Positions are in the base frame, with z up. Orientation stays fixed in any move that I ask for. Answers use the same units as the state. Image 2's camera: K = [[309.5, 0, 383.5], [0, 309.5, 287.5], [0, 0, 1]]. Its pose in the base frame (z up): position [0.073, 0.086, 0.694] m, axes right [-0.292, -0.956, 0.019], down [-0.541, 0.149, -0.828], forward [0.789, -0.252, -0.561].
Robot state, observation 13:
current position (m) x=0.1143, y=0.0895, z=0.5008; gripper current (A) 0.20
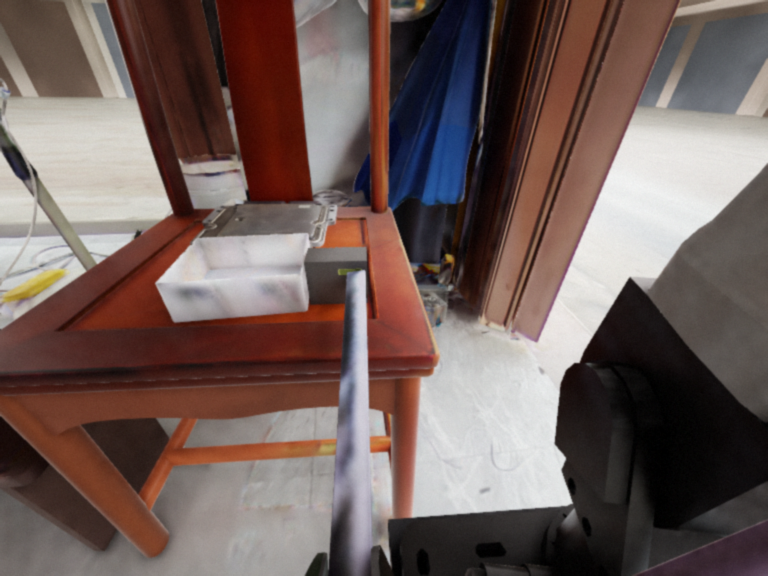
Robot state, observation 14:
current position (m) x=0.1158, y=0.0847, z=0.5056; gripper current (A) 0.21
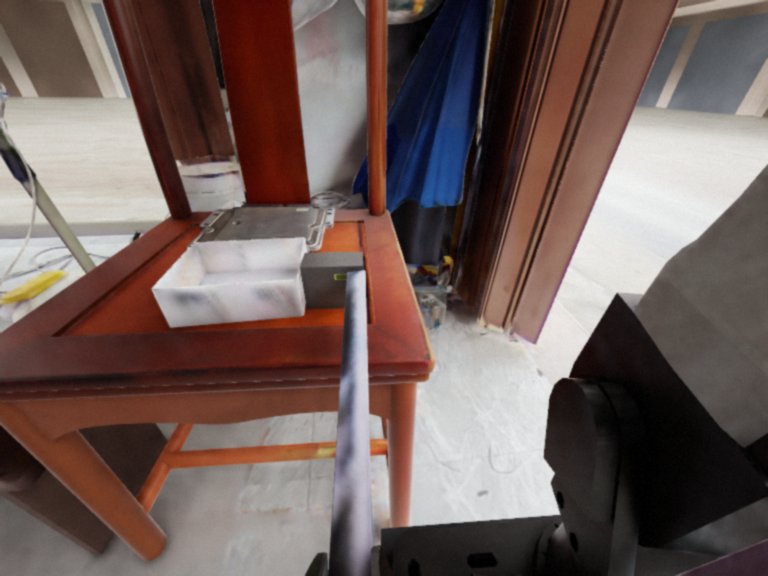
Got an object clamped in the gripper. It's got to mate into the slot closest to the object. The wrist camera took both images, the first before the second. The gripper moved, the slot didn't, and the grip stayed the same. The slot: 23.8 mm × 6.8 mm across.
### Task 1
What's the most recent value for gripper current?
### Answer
0.21 A

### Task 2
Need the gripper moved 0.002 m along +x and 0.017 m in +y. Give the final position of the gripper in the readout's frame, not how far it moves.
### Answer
x=0.1178, y=0.1017, z=0.5056
